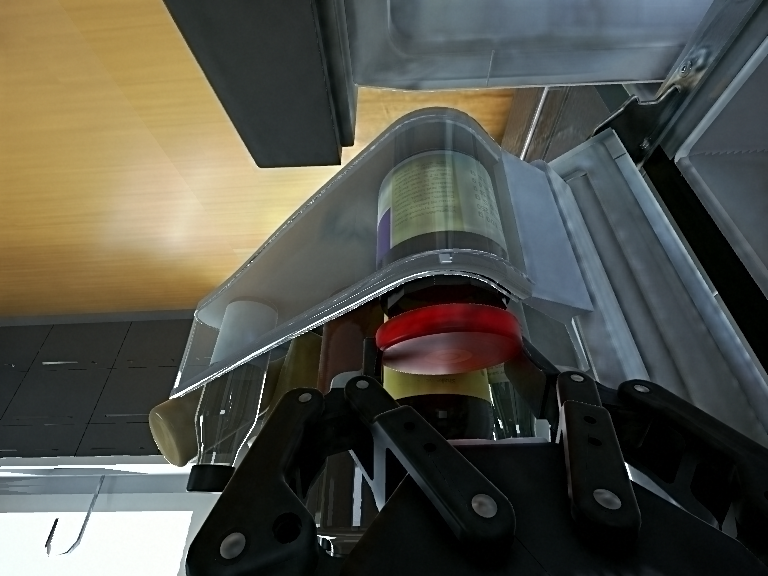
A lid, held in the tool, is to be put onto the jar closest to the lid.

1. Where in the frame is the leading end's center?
(445,333)
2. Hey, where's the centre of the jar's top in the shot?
(445,316)
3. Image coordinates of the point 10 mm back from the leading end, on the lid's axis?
(447,354)
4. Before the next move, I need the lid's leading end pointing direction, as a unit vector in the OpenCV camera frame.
[-0.02, -0.88, 0.48]
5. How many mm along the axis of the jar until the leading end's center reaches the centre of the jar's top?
11.3 mm
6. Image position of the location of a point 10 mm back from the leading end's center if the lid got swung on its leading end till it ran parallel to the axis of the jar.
(447,354)
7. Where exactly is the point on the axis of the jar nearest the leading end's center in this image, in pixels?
(447,337)
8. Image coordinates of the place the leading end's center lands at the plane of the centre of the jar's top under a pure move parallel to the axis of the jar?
(443,311)
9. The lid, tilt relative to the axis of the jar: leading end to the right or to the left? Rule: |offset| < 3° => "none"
none
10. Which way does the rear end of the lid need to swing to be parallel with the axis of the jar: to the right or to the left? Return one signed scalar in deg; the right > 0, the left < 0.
-1
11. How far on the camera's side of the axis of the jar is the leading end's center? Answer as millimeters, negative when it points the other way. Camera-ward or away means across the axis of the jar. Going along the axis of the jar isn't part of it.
4.7
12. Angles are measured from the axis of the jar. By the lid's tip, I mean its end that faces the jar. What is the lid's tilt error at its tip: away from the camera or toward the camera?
The tip is off by 3° toward the camera.
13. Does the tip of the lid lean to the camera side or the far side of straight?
It leans to the camera side, by 3°.
